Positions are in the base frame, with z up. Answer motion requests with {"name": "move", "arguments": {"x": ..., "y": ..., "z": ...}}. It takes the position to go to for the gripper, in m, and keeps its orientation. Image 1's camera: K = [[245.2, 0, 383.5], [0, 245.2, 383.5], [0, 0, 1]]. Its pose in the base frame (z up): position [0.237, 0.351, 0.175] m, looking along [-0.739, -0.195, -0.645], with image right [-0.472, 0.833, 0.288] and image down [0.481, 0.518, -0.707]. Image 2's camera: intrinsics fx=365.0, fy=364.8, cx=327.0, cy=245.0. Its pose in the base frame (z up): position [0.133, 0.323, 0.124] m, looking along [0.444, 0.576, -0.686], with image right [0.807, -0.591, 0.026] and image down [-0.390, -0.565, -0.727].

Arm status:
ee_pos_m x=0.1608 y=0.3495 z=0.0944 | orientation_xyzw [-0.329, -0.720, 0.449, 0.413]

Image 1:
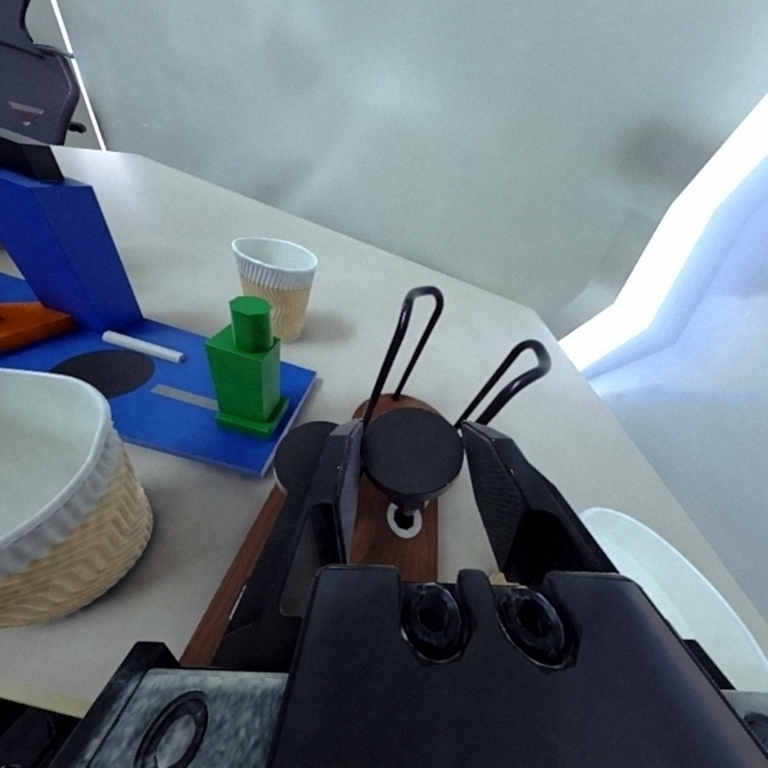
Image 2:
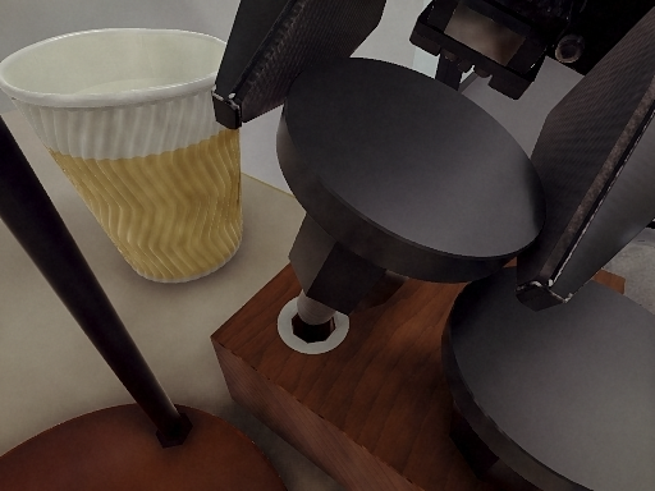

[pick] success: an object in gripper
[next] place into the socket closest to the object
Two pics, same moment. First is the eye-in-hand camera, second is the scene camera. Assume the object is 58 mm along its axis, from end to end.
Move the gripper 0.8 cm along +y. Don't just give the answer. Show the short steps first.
Now at x=0.1608 y=0.3495 z=0.0944
Move by x=0.0000 y=0.0080 z=0.0000
x: 0.1608 + 0.0000 = 0.1608
y: 0.3495 + 0.0080 = 0.3575
z: 0.0944 + 0.0000 = 0.0944
Answer: {"name": "move", "arguments": {"x": 0.1608, "y": 0.3575, "z": 0.0944}}
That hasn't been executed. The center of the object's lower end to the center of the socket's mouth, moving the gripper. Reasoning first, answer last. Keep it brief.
Now at x=0.1608 y=0.3495 z=0.0944
Move by x=0.0014 y=0.0012 z=-0.0068
x: 0.1608 + 0.0014 = 0.1622
y: 0.3495 + 0.0012 = 0.3507
z: 0.0944 - 0.0068 = 0.0876
Answer: {"name": "move", "arguments": {"x": 0.1622, "y": 0.3507, "z": 0.0876}}
